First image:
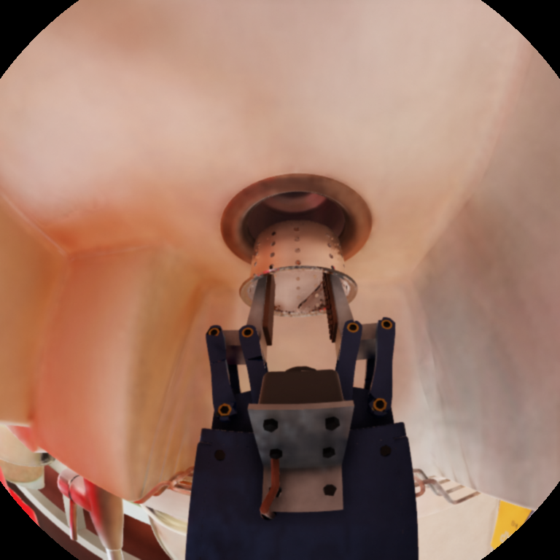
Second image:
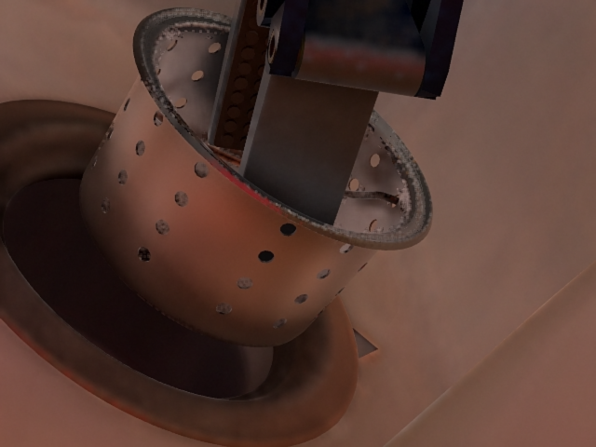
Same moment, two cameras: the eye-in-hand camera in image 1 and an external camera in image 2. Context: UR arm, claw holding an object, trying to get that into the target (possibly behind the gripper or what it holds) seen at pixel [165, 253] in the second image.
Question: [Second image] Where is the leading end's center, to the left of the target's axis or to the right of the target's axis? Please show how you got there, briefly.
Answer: Leading end at [195, 251], target at [165, 253]
Gap along the axis ≈ 3.8 mm
Pushed straight in, it lands at [187, 262]
Its miss has a component of 22.8 px to the right
Scale that way ≈ 4.2 px/mm
Offset = 22.8 / 4.2 = 5.4 mm
Final answer: right

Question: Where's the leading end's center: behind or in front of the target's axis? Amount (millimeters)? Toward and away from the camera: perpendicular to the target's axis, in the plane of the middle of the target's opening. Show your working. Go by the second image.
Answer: The second image: leading end at [195, 251], target at [165, 253]
The first image: leading end at [297, 246], target at [296, 237]
Let g be the gap along the axis, d the offset away from the second image's camera, and s the offset to the right in the second image
s ≈ 5.4 mm
In the second image it looks 4.3 mm out along the axis: 0.85 g + 0.52 d - 0.01 s = 4.3
In the first image it looks -0.1 mm across the axis (right is positive): 0.93 d - 0.37 s = -0.1
Solving: g = 3.9 mm, d = 2.0 mm
Final answer: 2.0 mm behind

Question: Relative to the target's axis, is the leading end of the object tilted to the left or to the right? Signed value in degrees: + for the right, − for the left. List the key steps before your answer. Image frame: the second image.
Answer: Leading end at [195, 251]
20 mm back along its center line: [239, 191]
If it were straight, that would be at [239, 191]
The difference has a component of 0.2 px to the right
At about 4.34 px/mm, that's 0.2 / 4.34 = 0.0 mm
Its tail end leans asin(0.0 / 20) = 0° that way
Final answer: 0
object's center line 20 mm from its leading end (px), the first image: [297, 269]
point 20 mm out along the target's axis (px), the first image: [297, 260]
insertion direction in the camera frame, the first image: [0.01, -0.88, 0.47]
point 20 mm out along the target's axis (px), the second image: [208, 192]
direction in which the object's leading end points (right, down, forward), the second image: [-0.54, 0.71, 0.45]
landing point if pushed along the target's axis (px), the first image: [296, 242]
